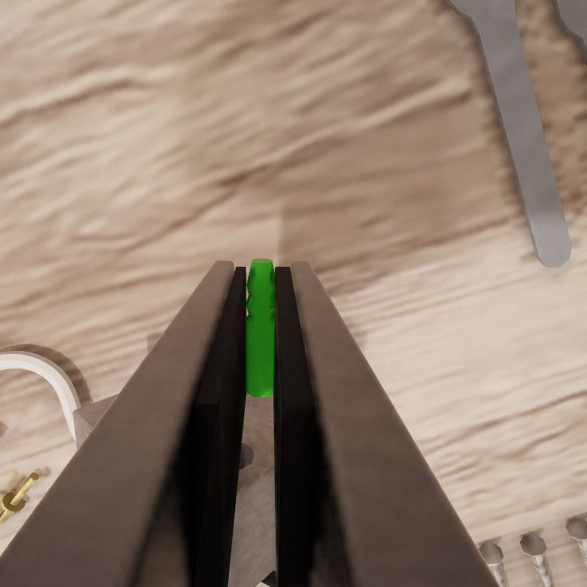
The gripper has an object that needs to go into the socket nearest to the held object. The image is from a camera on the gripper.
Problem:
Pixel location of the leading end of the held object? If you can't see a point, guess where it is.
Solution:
x=261, y=389

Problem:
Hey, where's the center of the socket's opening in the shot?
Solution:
x=231, y=455

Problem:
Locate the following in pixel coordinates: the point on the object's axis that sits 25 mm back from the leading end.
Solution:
x=261, y=275

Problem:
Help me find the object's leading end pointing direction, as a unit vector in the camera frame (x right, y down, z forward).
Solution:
[-0.01, 0.96, 0.28]

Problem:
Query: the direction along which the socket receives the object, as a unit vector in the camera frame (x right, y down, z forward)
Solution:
[-0.02, 0.96, 0.26]

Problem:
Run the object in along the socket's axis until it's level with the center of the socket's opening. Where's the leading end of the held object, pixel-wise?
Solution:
x=260, y=436

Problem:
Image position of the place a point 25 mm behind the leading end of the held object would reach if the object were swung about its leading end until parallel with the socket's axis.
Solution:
x=262, y=274

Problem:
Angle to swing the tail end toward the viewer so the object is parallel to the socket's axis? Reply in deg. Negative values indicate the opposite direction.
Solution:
-1

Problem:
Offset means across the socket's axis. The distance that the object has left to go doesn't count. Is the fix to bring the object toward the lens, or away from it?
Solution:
Toward the lens, 6.1 mm.

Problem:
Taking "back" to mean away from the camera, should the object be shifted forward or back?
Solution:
forward
